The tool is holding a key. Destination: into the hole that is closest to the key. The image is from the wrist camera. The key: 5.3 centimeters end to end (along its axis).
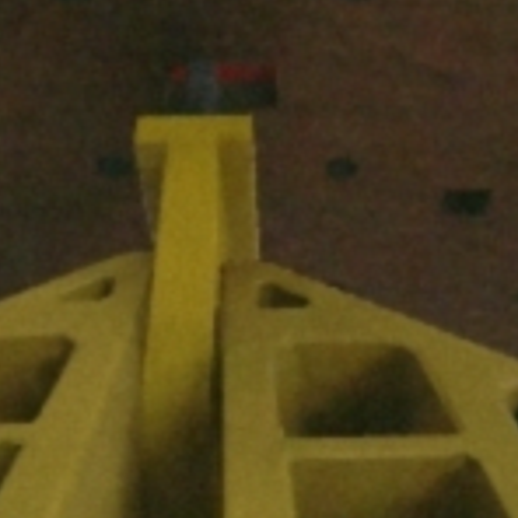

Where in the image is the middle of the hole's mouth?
[220, 86]
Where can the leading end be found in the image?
[205, 98]
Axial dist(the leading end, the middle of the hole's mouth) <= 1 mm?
no
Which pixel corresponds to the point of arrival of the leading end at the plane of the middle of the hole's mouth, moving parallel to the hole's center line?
[206, 78]
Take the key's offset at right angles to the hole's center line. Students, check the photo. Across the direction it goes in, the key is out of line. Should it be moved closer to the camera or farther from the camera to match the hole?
Farther
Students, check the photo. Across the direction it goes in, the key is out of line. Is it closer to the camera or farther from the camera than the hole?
Closer
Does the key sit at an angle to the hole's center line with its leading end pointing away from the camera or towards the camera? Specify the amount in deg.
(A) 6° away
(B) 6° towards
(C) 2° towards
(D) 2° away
D
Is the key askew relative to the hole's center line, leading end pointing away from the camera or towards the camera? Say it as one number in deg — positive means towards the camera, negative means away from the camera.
-2
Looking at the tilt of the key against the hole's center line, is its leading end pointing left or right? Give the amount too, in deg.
left, 1°
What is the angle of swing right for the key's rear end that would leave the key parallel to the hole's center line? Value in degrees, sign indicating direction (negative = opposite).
-1
